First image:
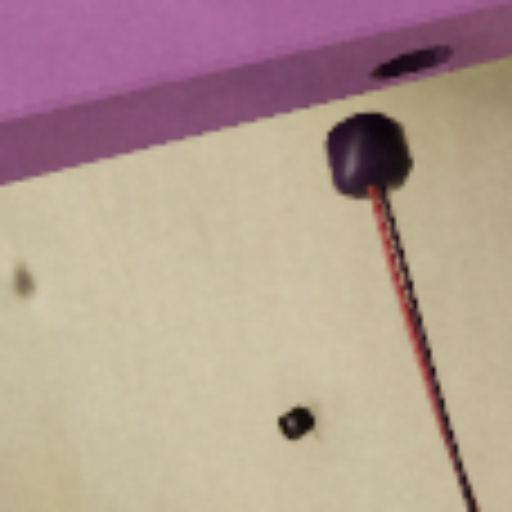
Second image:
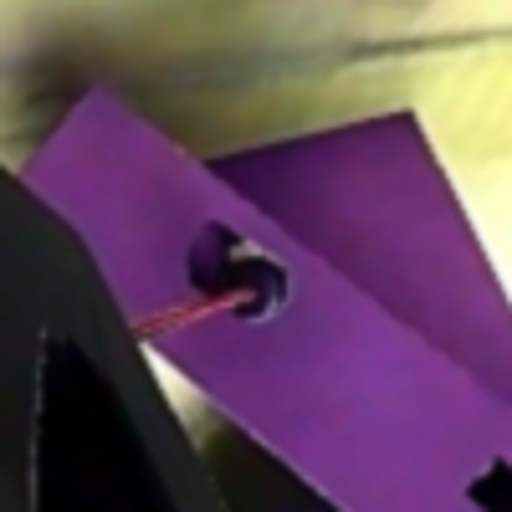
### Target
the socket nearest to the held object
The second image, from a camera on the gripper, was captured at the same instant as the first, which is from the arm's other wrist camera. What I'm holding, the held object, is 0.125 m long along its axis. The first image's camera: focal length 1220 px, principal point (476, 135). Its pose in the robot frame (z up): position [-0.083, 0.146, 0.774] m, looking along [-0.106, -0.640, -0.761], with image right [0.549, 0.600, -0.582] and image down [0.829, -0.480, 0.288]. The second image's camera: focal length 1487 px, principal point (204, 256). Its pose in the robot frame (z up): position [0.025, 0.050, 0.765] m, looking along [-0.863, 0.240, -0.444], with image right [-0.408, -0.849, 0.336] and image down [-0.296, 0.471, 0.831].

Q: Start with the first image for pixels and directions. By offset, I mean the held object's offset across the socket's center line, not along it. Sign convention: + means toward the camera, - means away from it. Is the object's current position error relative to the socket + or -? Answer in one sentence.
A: The error is +.
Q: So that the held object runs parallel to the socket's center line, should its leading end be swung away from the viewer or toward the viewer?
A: toward
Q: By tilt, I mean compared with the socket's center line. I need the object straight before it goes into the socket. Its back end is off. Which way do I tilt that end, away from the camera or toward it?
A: Away from the camera.
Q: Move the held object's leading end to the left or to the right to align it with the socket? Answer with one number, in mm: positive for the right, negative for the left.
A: 5.6
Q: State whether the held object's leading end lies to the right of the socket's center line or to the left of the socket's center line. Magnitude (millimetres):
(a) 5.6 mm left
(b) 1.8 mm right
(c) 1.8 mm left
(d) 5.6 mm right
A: a
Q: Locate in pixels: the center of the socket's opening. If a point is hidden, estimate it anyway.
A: (415, 61)
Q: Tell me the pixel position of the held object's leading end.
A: (361, 126)
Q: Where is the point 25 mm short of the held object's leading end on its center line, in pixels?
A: (460, 436)
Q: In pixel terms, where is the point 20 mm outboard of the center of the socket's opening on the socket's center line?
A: (497, 305)
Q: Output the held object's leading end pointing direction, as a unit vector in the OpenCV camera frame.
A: [-0.31, -0.86, 0.40]
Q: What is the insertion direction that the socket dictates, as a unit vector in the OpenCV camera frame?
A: [-0.32, -0.93, 0.16]
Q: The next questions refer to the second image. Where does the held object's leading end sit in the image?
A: (262, 282)
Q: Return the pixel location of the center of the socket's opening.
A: (217, 262)
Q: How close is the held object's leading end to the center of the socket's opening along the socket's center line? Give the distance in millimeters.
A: 3.7 mm
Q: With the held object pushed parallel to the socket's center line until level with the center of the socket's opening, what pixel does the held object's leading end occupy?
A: (268, 288)
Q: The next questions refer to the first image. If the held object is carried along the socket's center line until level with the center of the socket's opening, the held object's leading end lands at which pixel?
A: (347, 82)
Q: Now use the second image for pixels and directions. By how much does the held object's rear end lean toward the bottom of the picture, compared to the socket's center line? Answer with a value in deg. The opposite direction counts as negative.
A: 14
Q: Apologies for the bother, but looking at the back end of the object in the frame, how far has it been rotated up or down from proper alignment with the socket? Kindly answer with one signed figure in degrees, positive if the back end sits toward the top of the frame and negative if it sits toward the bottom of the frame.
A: -14°
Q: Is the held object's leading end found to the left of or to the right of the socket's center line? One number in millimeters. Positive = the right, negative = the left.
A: 4.9
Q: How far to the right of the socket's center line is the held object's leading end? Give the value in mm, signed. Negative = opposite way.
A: 4.9
